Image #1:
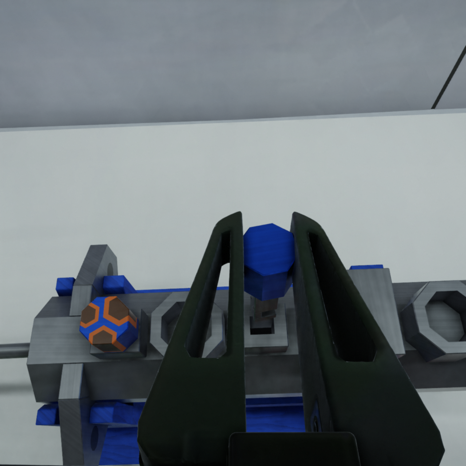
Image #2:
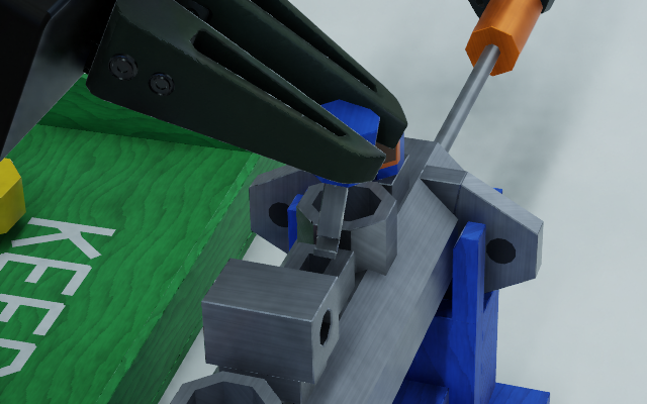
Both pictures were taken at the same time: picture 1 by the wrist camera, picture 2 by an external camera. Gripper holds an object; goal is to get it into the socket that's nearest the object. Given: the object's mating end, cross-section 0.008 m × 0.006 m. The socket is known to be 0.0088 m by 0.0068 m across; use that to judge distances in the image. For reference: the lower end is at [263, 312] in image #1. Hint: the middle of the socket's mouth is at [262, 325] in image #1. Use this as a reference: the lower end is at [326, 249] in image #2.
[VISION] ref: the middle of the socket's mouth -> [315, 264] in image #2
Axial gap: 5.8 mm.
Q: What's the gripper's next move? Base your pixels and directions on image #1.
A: Tilt the object's upper end 9° toward the bottom of the picture, pivoting on its lower end. Turn it 10° clockwise, as seen from its upper end. Move the object 3.3 mm toward the bottom of the picture. Then slide it straight in.
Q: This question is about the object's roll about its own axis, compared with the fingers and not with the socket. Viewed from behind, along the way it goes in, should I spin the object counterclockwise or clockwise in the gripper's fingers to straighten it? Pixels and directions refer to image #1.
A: clockwise
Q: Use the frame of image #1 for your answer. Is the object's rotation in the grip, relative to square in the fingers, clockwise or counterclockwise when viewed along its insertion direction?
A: Counterclockwise
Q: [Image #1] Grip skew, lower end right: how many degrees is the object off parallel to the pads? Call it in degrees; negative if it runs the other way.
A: 2
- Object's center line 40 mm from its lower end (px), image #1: [267, 251]
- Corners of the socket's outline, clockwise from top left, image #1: [249, 316], [273, 315], [274, 333], [250, 334]
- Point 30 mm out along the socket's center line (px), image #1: [264, 301]
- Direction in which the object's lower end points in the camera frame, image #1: [0.03, 0.56, 0.83]
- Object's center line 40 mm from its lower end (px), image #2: [346, 124]
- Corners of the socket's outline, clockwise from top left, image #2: [309, 253], [332, 257], [322, 275], [298, 270]
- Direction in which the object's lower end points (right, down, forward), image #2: [-0.13, 0.80, 0.59]
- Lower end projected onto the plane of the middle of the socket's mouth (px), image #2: [326, 267]
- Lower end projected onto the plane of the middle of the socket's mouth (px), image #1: [262, 316]
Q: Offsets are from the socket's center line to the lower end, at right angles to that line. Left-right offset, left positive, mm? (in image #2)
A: -2.9 mm
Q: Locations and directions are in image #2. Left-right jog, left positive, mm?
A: 2.9 mm
